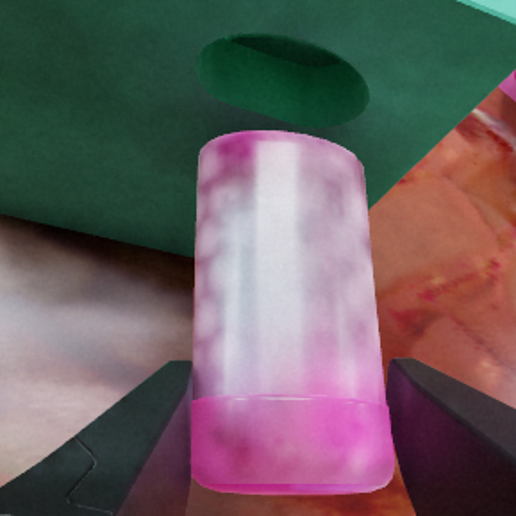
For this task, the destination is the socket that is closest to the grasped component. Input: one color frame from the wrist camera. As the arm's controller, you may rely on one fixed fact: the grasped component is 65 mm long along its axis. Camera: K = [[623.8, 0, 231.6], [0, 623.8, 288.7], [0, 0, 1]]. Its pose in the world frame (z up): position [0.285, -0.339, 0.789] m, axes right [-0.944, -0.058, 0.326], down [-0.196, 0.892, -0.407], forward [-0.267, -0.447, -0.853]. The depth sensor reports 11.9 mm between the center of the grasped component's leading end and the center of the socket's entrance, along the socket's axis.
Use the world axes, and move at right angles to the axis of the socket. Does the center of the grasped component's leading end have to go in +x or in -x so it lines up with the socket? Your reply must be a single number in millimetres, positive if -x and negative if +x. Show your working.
Move right ≈ -0.4 mm, along [-0.92, 0.00, 0.38]
Move away from the camera ≈ -9.2 mm, along [-0.38, 0.00, -0.92]
x: -0.4 × -0.92 + -9.2 × -0.38 = 3.9 mm
So: -3.9
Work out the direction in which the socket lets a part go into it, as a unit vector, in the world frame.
[0.00, -1.00, 0.00]
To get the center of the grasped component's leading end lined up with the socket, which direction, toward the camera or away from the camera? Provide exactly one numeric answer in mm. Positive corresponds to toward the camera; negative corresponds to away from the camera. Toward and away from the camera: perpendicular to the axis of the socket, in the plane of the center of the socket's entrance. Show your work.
Leading end at (285,158), socket at (285,81)
Gap along the axis ≈ 11.9 mm
Pushed straight in, it lands at (286,114)
Its miss has a component of 32.5 px away from the camera
Scale that way ≈ 3.52 px/mm
Offset = 32.5 / 3.52 = 9.2 mm
So: 9.2
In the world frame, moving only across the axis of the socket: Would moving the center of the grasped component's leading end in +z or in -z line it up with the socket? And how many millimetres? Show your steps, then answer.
Move right ≈ -0.4 mm, along [-0.92, 0.00, 0.38]
Move away from the camera ≈ -9.2 mm, along [-0.38, 0.00, -0.92]
z: -0.4 × 0.38 + -9.2 × -0.92 = 8.3 mm
So: +z, 8.3 mm
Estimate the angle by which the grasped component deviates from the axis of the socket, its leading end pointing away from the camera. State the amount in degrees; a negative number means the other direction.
-7
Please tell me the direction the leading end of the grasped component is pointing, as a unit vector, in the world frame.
[0.10, -0.99, 0.10]
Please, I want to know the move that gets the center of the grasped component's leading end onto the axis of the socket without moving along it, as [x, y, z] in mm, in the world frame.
[3.9, 0.0, 8.4]
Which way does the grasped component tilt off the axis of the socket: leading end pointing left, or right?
left
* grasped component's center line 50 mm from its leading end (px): (294,405)
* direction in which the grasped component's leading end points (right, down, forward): [0.00, -0.94, 0.34]
